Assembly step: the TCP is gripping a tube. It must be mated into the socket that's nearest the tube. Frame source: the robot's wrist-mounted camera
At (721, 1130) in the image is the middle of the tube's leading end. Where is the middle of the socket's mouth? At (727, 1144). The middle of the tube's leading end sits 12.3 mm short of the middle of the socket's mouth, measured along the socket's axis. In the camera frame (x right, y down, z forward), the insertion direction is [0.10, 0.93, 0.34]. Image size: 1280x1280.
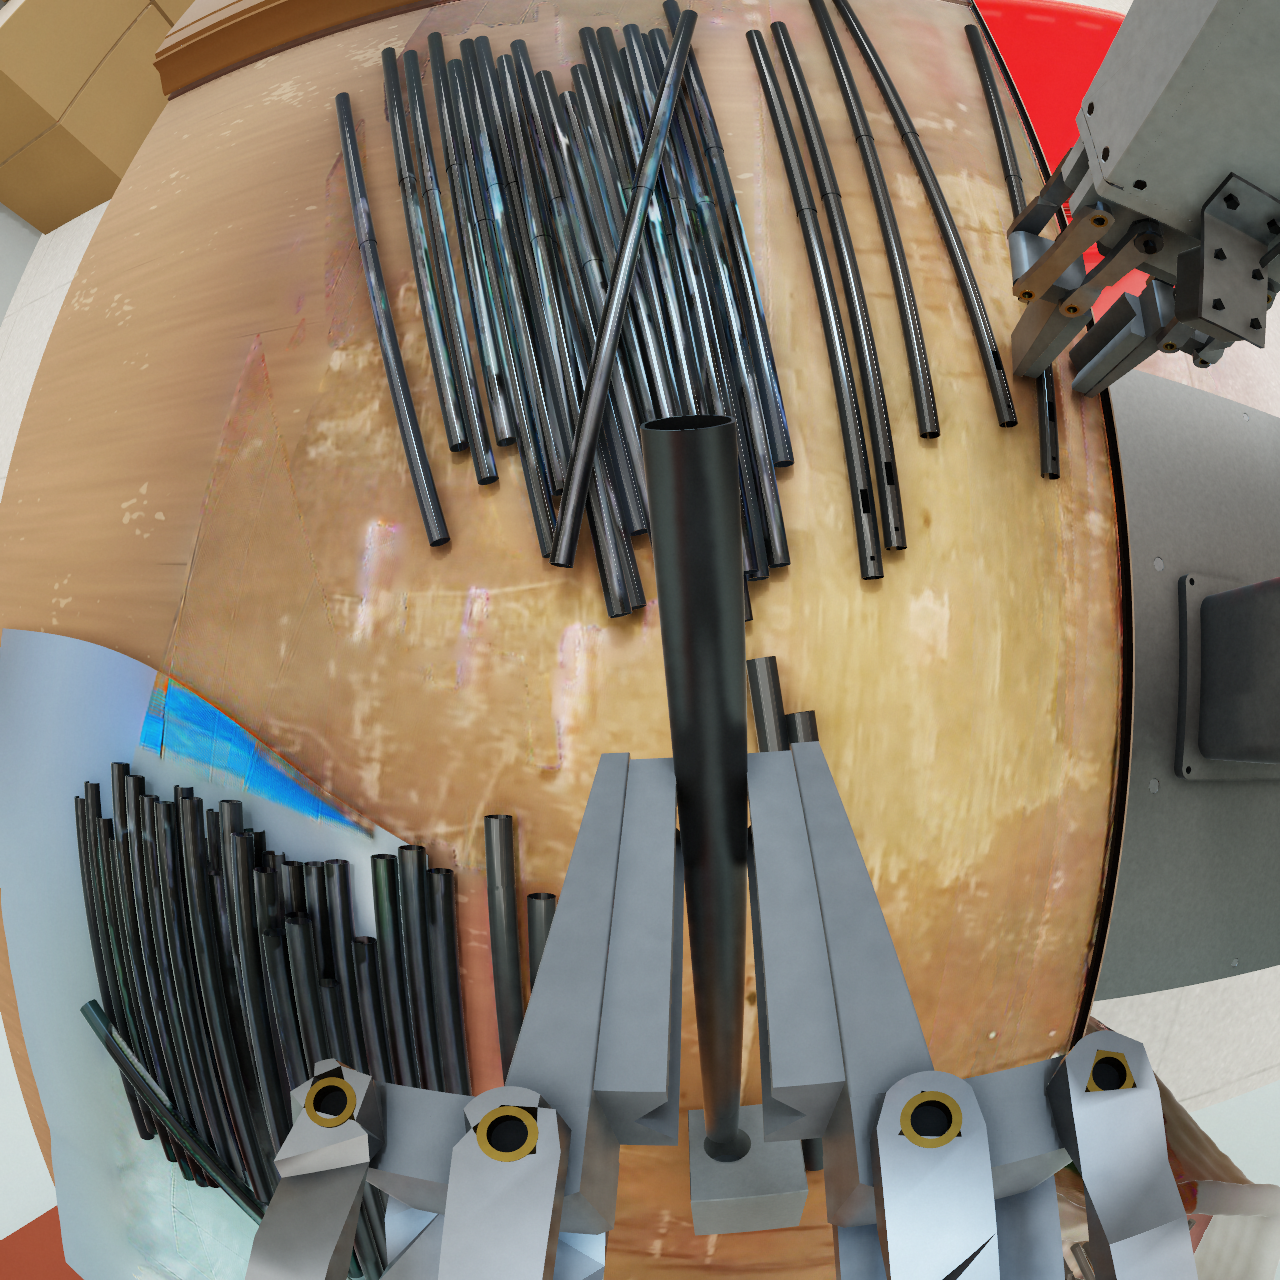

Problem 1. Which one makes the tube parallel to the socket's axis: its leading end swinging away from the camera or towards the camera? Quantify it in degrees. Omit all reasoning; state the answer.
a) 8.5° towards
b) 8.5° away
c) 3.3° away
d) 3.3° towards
a

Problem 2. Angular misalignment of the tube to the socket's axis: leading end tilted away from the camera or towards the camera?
away
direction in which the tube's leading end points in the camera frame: [0.10, 0.87, 0.48]

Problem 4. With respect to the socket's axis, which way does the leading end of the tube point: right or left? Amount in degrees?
left, 0.2°

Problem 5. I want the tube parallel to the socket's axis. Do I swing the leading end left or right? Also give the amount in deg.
right, 0.2°
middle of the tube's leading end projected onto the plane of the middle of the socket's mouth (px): (722, 1144)

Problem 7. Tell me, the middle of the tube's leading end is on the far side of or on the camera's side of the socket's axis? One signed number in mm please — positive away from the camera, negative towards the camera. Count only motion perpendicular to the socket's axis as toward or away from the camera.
0.1

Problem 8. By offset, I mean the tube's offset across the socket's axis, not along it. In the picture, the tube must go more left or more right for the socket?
More right

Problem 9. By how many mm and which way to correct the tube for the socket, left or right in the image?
1.9 mm right
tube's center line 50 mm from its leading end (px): (721, 1080)
